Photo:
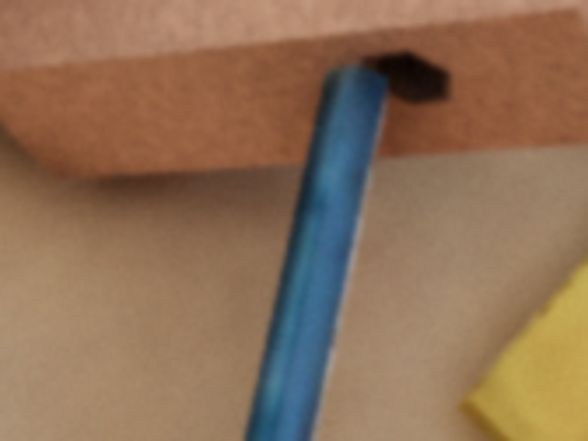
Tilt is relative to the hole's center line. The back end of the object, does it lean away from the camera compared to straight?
Yes

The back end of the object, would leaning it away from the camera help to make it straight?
No

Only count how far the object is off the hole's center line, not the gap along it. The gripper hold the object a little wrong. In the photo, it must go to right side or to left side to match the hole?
Right side

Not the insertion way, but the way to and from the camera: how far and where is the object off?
1.9 mm too far from the camera

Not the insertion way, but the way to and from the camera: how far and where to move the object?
1.9 mm closer to the camera
